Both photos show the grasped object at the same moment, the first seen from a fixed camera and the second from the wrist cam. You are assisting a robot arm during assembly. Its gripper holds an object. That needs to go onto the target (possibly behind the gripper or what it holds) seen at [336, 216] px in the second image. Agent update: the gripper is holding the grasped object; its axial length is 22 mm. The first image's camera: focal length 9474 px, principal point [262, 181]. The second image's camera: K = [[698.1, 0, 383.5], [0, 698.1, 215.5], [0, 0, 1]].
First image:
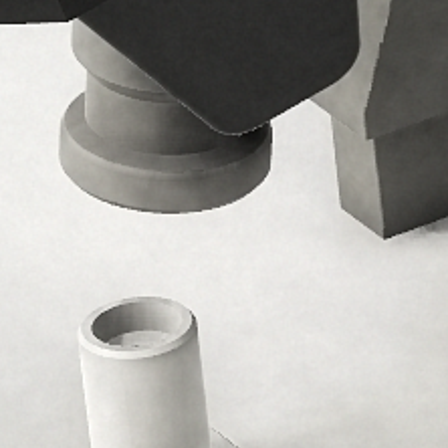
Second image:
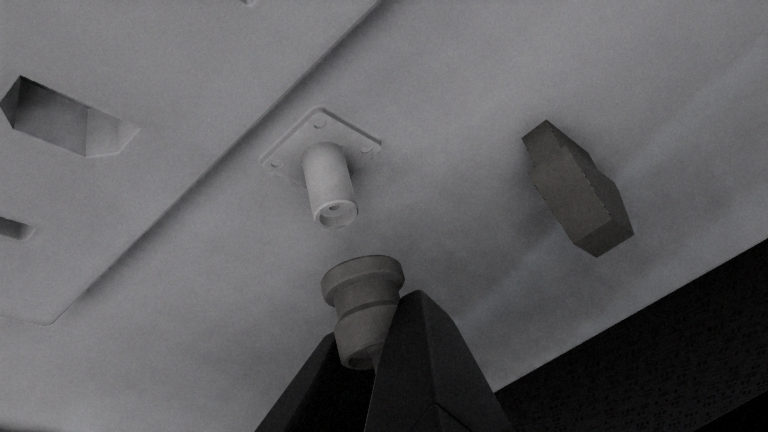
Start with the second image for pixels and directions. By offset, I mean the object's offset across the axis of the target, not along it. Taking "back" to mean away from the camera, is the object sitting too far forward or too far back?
too far back
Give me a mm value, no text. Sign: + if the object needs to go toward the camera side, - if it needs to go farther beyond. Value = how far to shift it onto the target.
3
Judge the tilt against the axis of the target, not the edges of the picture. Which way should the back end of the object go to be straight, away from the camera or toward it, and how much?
Toward the camera, 8 degrees.
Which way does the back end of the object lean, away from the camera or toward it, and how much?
Away from the camera, 8 degrees.
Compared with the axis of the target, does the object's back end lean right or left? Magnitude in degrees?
0°
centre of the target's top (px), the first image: [136, 323]
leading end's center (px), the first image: [164, 164]
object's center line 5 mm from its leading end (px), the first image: [167, 100]
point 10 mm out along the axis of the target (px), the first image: [121, 196]
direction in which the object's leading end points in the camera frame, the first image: [-0.04, 0.87, 0.48]
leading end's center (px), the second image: [360, 274]
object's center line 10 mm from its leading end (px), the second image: [373, 326]
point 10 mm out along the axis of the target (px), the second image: [346, 260]
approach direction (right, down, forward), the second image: [-0.22, -0.77, 0.60]
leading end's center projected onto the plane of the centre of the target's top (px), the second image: [348, 223]
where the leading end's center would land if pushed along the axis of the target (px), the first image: [181, 310]
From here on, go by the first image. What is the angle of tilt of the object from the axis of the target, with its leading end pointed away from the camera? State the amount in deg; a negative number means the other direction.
1
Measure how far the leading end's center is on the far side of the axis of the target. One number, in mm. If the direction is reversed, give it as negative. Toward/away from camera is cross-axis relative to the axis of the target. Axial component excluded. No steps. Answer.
1
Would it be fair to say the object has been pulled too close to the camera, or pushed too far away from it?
pushed
